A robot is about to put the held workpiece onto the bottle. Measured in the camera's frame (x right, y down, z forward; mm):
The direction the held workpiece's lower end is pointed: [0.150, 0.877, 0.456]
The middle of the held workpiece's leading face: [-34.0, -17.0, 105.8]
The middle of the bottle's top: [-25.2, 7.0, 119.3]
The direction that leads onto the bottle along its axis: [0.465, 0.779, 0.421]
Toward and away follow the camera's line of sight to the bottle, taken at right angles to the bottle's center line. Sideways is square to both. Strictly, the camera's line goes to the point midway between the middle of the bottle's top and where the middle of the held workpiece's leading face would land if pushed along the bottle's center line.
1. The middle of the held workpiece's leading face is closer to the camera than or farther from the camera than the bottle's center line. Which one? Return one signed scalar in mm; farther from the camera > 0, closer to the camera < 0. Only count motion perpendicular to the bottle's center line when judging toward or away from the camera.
-2.6
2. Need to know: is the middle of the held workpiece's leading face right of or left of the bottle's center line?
Right
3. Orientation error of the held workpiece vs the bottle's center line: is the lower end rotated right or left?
Left
